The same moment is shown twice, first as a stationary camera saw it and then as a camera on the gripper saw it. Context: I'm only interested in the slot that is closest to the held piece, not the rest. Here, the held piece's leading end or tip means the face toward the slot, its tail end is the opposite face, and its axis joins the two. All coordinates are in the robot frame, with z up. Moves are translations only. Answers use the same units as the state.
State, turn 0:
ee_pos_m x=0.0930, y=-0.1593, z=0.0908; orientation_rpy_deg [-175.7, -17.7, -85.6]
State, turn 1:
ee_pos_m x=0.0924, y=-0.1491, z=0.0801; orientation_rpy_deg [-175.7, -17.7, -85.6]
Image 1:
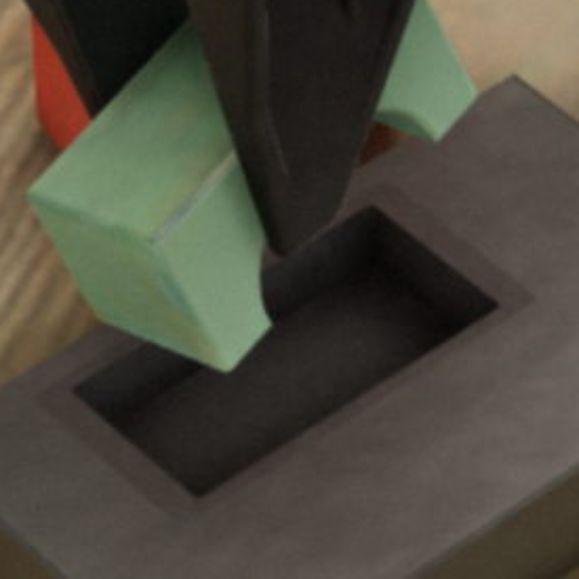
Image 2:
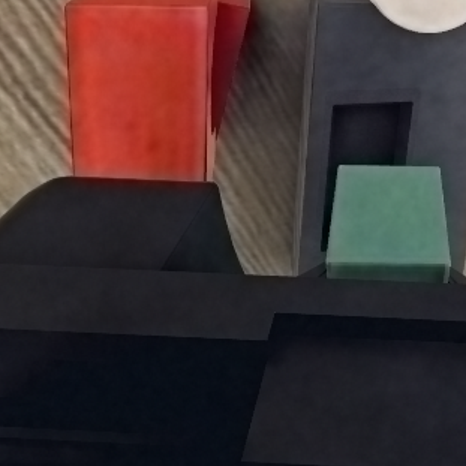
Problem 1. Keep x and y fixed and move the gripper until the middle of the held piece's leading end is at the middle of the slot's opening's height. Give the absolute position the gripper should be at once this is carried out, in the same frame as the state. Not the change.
x=0.0924, y=-0.1491, z=0.0512
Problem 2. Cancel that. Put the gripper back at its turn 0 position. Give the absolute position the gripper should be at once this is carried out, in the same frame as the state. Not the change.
x=0.0930, y=-0.1593, z=0.0908
